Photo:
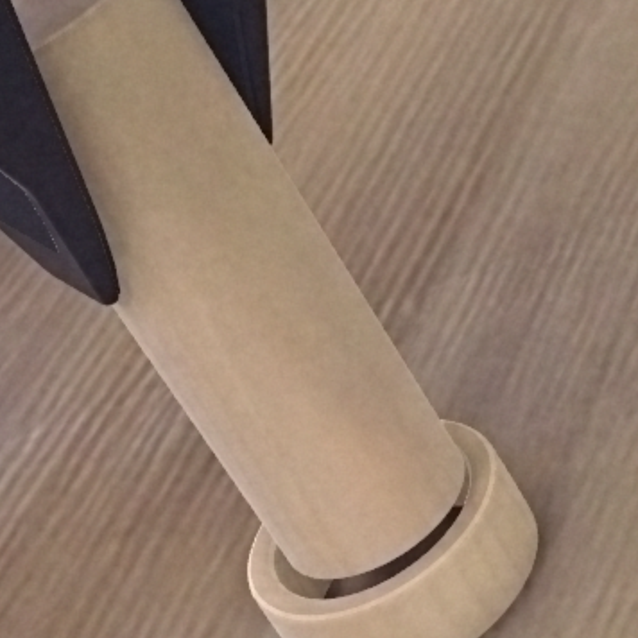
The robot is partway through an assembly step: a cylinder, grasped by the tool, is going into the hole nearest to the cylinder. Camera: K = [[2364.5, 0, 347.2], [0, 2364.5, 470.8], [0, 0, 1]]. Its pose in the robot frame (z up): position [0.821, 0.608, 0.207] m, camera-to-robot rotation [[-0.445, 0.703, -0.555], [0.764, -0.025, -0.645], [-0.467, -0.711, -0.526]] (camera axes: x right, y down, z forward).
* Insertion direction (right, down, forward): [0.47, 0.71, 0.53]
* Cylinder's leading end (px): (374, 506)
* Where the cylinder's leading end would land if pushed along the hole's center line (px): (380, 515)
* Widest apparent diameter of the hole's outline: 224 px
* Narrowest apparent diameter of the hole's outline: 122 px
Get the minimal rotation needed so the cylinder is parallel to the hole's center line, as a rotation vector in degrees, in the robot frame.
[-1, 1, 0]
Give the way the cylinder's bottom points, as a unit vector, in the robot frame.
[0.01, 0.01, -1.00]
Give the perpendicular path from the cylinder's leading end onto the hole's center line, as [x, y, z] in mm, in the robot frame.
[-0.2, -2.5, 0.0]
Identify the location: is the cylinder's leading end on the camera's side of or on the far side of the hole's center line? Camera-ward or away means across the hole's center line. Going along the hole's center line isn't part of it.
Camera's side
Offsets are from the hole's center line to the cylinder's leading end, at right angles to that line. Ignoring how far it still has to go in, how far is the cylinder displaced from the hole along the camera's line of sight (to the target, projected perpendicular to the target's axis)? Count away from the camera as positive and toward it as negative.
-2 mm
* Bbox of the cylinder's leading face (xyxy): [285, 437, 465, 579]
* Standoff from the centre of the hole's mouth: 2 mm
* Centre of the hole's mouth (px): (367, 514)
